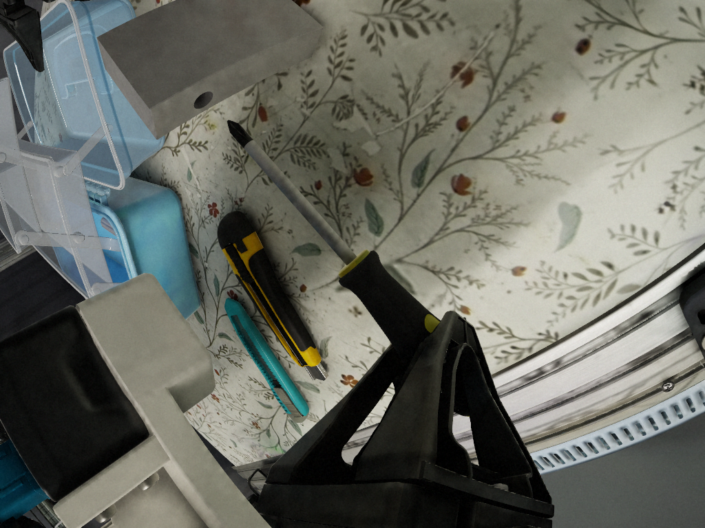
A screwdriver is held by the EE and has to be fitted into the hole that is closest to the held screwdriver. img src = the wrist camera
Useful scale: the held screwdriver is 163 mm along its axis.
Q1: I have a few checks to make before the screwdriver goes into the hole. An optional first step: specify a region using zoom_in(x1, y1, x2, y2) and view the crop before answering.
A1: zoom_in(130, 30, 300, 200)
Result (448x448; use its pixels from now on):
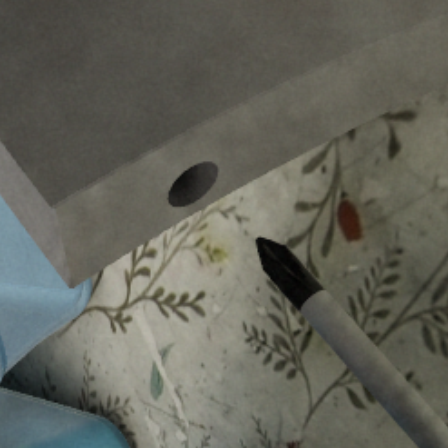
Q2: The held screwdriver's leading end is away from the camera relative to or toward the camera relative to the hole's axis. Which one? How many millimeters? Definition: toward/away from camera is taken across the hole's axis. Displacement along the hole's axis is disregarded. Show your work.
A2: Leading end at (258, 238), hole at (193, 184)
Gap along the axis ≈ 23.6 mm
Pushed straight in, it lands at (178, 148)
Its miss has a component of 37.2 px toward the camera
Scale that way ≈ 3.02 px/mm
Offset = 37.2 / 3.02 = 12.3 mm
Answer: toward, 12.3 mm
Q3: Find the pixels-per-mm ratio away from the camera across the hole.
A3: 2.8
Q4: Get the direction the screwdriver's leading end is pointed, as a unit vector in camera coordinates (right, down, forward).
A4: [-0.66, -0.75, -0.07]
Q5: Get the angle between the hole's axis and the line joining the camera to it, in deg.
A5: 58°
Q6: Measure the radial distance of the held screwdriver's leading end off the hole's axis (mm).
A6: 12.5 mm
